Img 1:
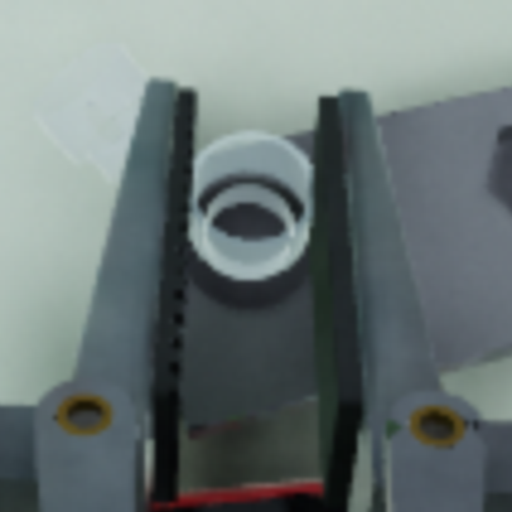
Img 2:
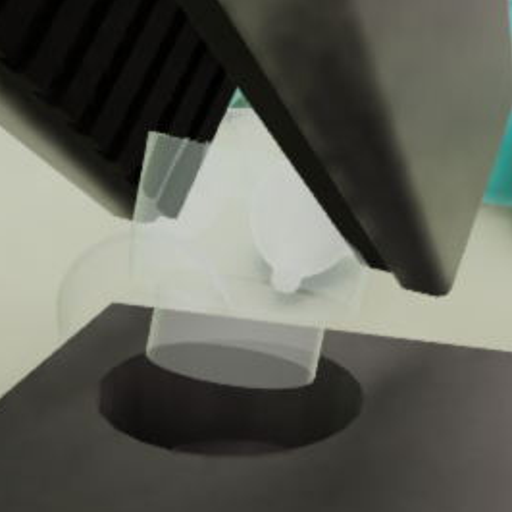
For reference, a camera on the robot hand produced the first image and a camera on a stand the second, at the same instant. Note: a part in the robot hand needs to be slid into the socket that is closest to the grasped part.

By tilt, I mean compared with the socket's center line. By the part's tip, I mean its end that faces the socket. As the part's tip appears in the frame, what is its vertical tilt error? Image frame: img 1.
Tip tilted down
